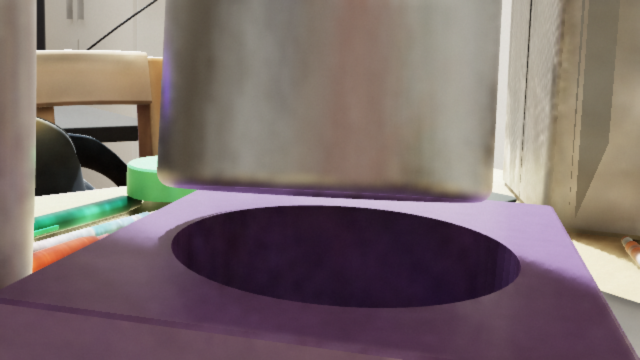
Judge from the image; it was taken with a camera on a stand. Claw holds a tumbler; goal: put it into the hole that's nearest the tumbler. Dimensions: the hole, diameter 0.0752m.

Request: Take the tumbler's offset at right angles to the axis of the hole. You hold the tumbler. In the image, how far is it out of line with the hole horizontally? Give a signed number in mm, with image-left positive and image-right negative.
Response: +5.3 mm
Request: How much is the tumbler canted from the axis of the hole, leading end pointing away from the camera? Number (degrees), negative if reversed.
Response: -13
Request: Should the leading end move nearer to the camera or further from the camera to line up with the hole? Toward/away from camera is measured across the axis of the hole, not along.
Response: nearer
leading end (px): (323, 195)
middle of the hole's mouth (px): (344, 244)
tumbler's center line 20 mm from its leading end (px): (328, 105)
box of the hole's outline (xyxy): [171, 205, 520, 307]
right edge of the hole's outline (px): (515, 254)
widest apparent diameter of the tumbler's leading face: 330 px
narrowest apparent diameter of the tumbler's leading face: 7 px
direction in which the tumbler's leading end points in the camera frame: [-0.05, 1.00, -0.04]
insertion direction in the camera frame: [-0.05, 0.98, 0.19]
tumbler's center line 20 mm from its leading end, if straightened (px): (328, 104)
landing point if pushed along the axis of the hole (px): (321, 241)
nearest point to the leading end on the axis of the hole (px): (347, 198)
